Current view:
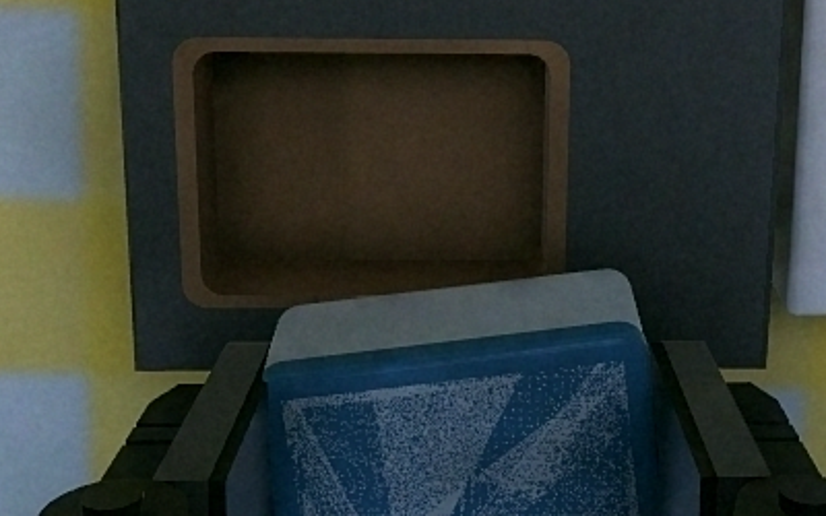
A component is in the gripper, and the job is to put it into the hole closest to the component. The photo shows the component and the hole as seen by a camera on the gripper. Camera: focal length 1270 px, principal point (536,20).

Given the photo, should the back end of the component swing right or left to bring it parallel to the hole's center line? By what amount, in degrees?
0 degrees
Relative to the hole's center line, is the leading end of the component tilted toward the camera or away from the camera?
Toward
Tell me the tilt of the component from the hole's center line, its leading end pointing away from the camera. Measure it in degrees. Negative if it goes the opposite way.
-2
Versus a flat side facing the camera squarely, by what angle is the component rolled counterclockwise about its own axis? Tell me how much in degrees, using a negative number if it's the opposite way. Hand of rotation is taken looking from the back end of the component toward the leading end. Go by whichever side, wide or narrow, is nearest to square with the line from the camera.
8
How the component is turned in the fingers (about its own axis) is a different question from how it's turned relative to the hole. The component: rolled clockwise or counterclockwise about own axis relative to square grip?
Counterclockwise
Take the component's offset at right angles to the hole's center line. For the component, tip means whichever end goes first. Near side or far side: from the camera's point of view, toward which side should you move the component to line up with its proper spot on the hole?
Near side
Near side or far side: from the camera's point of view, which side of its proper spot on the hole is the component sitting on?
Far side
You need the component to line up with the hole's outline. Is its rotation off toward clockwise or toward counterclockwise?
It's off toward counterclockwise.
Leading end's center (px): (467,392)
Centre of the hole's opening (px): (373,176)
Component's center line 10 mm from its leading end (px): (467,438)
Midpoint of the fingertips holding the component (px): (467,438)
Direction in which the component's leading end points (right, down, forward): [-0.04, -0.25, 0.97]
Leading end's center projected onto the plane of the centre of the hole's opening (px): (468,368)
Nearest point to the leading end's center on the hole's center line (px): (369,194)
